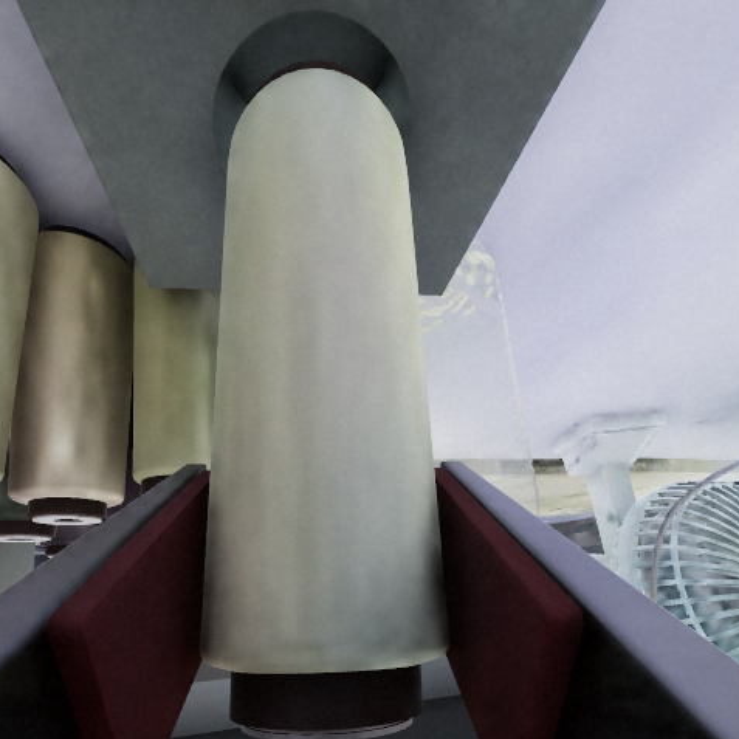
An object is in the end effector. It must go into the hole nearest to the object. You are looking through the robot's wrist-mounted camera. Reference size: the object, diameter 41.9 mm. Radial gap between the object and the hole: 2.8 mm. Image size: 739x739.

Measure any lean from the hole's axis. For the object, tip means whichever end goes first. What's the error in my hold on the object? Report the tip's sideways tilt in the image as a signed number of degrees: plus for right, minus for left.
2°

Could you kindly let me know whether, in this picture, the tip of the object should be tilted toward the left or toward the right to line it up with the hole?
The tip should be tilted toward the left.

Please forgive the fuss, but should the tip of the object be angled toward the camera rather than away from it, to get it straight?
Yes

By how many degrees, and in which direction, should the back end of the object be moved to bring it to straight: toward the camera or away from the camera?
9°, away from the camera

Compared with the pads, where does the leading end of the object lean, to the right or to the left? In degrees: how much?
left, 1 deg

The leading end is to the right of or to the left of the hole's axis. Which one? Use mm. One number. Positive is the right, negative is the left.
0.5

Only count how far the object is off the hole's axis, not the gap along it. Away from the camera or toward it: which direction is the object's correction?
Toward the camera.

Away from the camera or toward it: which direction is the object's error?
Away from the camera.

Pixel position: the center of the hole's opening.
(313, 147)

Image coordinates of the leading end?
(317, 169)

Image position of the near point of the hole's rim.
(303, 10)

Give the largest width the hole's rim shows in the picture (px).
221 px

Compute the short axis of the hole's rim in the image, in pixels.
199 px

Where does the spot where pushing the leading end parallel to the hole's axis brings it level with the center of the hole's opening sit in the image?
(316, 156)

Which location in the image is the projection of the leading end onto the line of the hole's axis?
(314, 160)
